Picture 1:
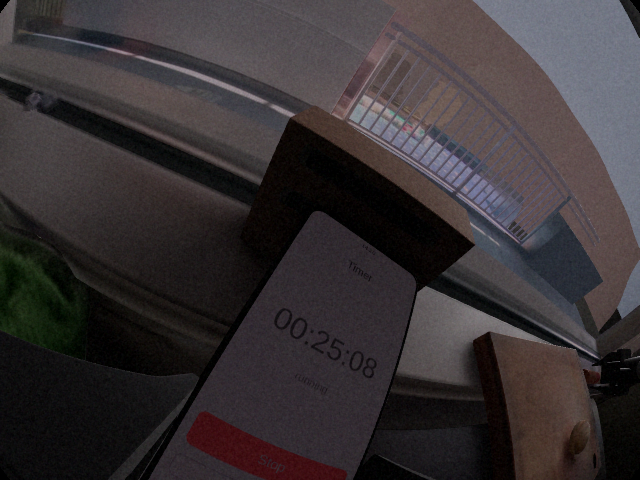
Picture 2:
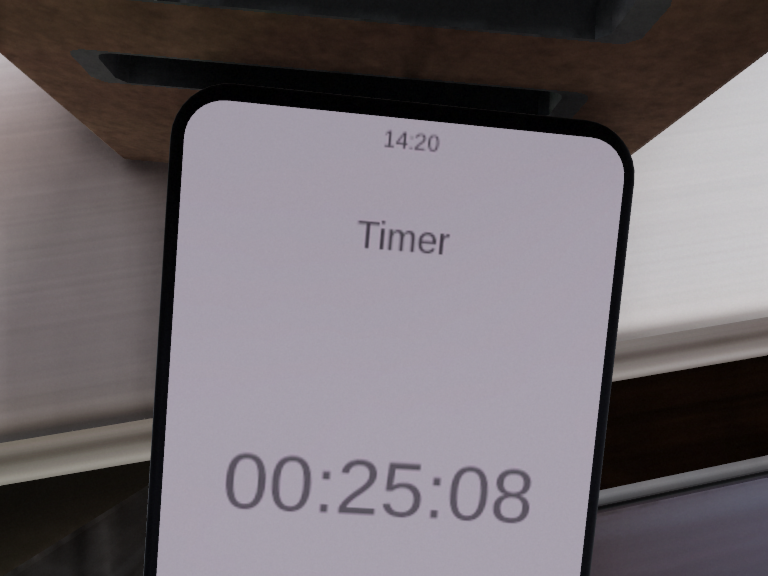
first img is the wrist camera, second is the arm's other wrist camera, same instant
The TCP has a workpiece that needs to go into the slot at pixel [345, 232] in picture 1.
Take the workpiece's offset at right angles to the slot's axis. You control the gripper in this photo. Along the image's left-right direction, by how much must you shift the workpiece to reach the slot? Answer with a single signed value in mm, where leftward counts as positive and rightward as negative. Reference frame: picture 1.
+13 mm
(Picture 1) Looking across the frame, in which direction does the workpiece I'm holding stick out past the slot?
To the right.
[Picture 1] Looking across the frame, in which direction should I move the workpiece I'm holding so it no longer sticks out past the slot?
To the left.
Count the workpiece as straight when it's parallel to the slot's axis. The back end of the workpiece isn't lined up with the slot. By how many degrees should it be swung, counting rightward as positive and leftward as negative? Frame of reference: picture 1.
+3°
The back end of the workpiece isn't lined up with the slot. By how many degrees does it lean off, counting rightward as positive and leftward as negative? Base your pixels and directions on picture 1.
-3°
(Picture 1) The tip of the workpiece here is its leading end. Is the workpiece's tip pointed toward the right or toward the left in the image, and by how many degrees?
Toward the right, 3°
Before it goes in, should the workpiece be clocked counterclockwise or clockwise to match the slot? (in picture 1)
counterclockwise
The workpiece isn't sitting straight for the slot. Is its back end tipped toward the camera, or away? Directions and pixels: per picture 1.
Away
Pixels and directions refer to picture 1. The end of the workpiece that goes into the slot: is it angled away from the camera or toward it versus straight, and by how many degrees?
Toward the camera, 10°
